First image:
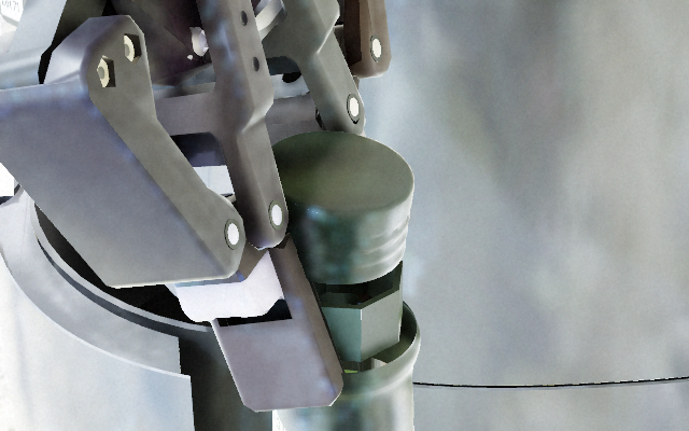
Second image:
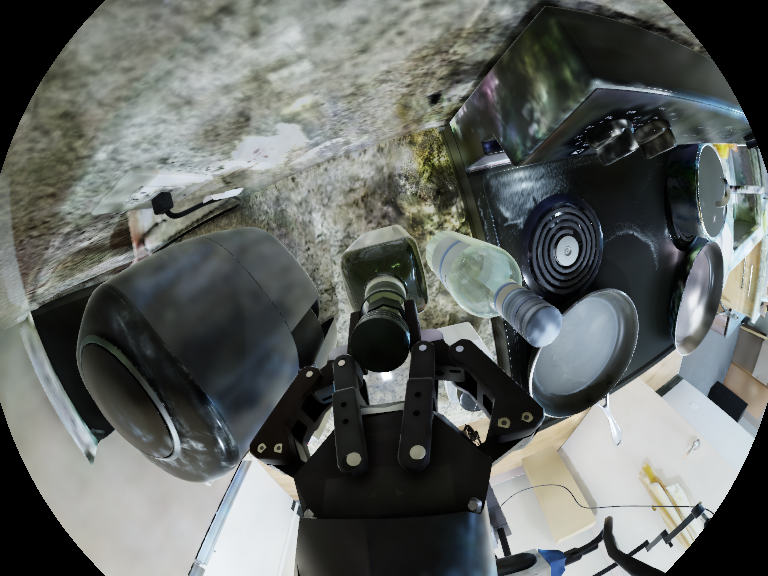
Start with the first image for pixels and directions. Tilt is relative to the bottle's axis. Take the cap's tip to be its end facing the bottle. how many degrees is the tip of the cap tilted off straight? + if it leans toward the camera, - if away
+2°
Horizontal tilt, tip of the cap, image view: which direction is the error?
Left
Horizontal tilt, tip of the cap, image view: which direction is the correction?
Right
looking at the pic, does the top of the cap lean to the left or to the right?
right
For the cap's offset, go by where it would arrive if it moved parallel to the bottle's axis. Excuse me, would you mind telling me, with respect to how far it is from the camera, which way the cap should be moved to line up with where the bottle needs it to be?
Nearer the camera
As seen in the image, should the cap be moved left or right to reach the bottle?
Right
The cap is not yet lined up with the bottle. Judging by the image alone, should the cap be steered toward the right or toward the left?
Toward the right
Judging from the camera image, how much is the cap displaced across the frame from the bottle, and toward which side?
2.7 mm toward the left
